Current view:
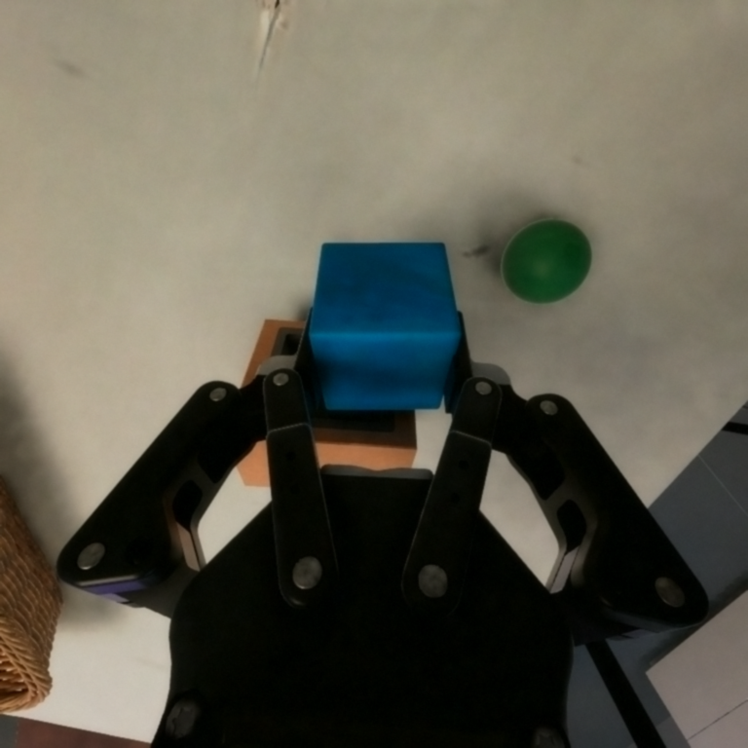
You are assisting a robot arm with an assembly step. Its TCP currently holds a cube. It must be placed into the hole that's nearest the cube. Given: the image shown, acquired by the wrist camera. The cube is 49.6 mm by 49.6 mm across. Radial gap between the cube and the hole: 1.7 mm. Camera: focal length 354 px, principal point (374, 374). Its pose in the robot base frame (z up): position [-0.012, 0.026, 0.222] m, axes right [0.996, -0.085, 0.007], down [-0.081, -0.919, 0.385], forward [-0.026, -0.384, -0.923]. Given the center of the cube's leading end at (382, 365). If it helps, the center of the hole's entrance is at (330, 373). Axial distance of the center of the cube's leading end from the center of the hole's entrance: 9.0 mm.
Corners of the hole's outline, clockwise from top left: (286, 333), (384, 340), (383, 422), (263, 414)
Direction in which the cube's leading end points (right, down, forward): [0.01, 0.57, 0.82]
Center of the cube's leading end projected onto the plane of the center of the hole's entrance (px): (380, 377)
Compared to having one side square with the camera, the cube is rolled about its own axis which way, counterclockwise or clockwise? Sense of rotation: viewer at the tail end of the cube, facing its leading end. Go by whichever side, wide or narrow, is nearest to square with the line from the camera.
Counterclockwise
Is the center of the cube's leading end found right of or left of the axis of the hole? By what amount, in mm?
Right, 25 mm
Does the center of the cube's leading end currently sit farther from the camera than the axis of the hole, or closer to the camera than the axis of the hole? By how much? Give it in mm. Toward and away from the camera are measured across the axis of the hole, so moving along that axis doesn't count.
Closer, 1 mm
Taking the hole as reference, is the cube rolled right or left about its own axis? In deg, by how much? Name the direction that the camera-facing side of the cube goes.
Right, 2°
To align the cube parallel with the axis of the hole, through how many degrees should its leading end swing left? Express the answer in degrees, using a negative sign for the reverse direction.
5
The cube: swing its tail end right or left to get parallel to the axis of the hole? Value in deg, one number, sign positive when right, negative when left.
5
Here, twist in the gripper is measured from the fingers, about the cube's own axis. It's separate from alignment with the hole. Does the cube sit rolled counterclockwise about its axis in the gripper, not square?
Yes
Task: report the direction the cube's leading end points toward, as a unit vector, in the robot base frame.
[-0.06, -0.84, -0.53]
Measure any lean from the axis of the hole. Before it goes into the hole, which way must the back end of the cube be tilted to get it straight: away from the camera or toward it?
The back end must be tilted 6° away from the camera.
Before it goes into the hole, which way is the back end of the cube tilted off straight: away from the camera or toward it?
The back end is tilted 6° toward the camera.
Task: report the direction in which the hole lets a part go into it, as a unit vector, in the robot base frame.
[-0.15, -0.89, -0.44]
